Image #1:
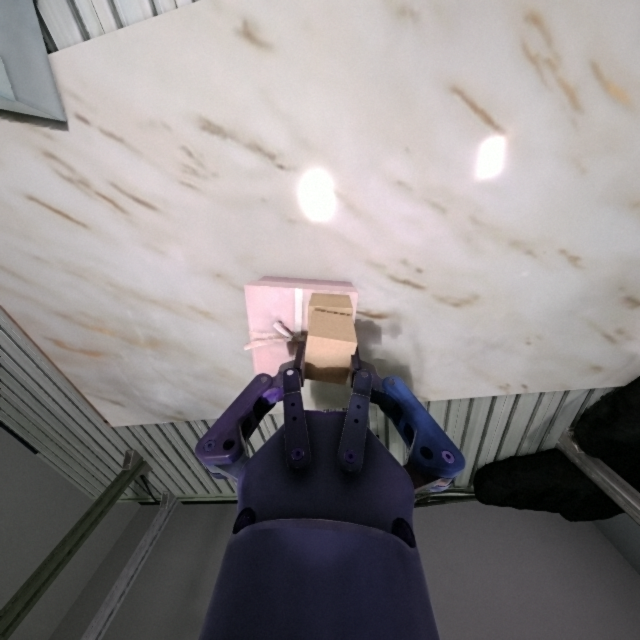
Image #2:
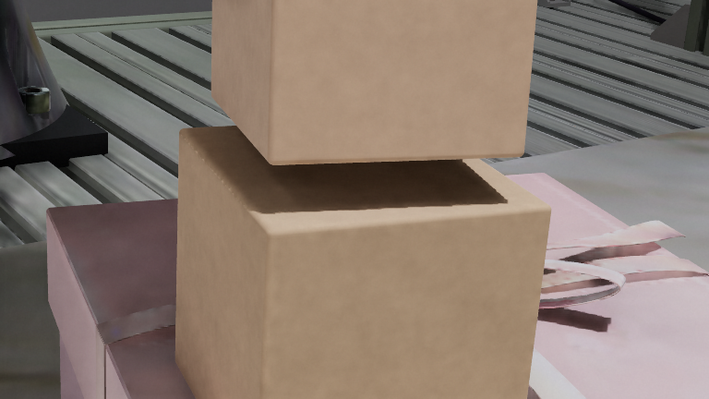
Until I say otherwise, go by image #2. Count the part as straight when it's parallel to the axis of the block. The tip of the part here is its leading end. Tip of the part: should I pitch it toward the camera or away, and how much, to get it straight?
Away, 3°
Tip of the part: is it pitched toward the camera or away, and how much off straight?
Toward, 3°
